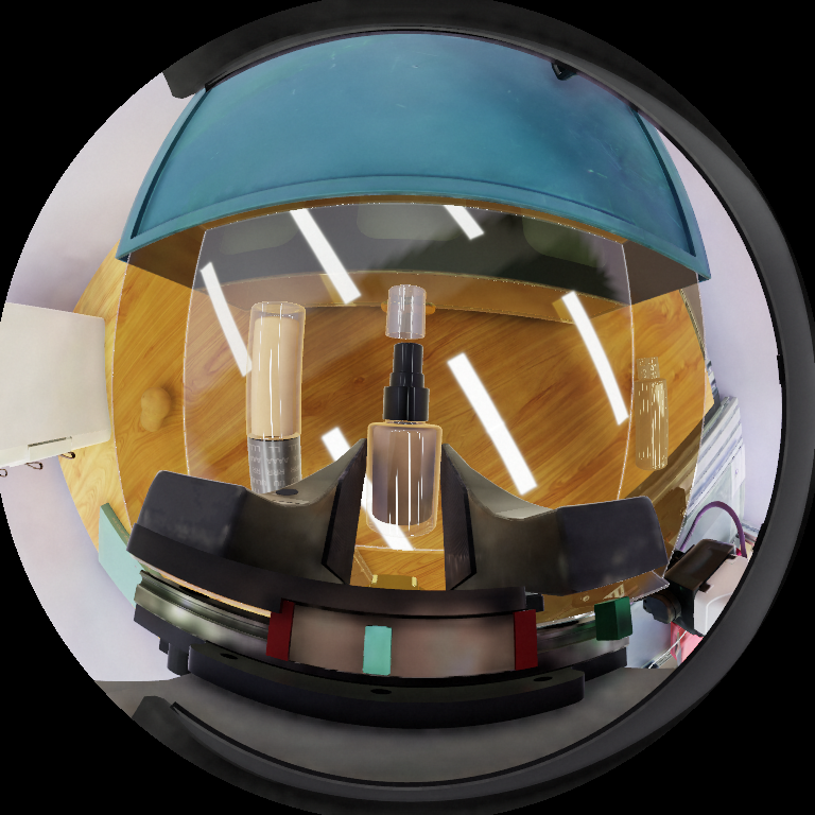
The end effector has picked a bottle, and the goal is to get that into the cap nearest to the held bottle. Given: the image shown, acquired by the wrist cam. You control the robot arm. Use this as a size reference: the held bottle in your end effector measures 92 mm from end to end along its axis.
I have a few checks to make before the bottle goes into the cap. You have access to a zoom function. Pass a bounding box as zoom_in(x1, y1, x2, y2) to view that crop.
zoom_in(330, 290, 480, 440)
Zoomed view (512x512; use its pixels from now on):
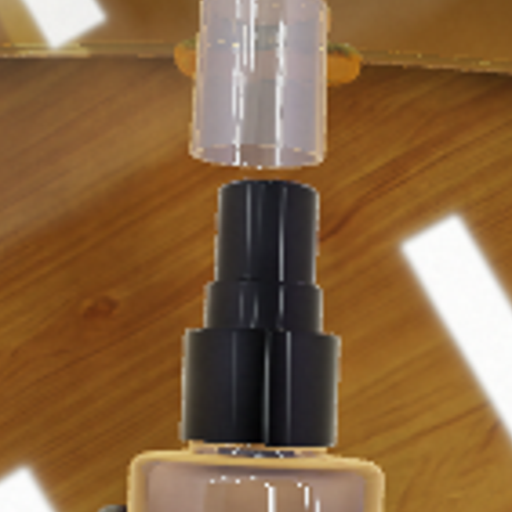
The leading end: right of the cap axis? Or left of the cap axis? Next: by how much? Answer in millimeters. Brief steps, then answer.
Leading end at (268, 188), cap at (257, 156)
Gap along the axis ≈ 4.4 mm
Pushed straight in, it lands at (269, 160)
Its miss has a component of 12.8 px right
Scale that way ≈ 6.84 px/mm
Offset = 12.8 / 6.84 = 1.9 mm
So: Right, 1.9 mm
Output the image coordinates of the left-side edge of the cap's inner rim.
(196, 154)
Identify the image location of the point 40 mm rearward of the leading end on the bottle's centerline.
(257, 459)
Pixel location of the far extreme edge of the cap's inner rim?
(257, 166)
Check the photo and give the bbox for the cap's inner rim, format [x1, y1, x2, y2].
[196, 145, 318, 166]
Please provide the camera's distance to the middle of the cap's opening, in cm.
14.4 cm
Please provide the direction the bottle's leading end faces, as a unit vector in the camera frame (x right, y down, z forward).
[0.04, -1.00, 0.00]
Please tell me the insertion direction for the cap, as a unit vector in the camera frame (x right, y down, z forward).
[0.04, -1.00, -0.08]
